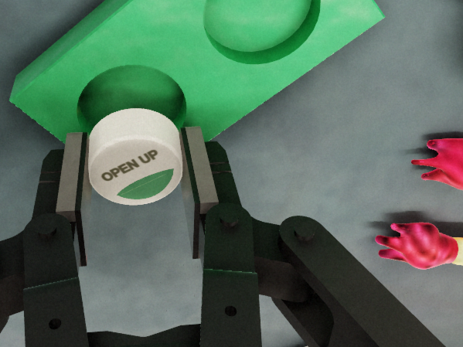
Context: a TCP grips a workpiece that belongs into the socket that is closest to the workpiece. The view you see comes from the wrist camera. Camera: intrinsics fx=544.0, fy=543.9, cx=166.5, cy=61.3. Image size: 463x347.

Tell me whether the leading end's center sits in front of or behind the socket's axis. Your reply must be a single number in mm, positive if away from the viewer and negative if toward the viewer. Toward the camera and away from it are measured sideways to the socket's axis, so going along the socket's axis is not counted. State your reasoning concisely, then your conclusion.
Leading end at (134, 144), socket at (132, 111)
Gap along the axis ≈ 3.1 mm
Pushed straight in, it lands at (134, 138)
Its miss has a component of 26.6 px away from the viewer
Scale that way ≈ 2.35 px/mm
Offset = 26.6 / 2.35 = 11.3 mm
Final answer: 11.3
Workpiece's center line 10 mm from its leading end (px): (135, 164)
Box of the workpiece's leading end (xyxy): [88, 107, 180, 177]
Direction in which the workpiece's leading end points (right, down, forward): [-0.08, -0.55, 0.83]
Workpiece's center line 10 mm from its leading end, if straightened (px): (135, 163)
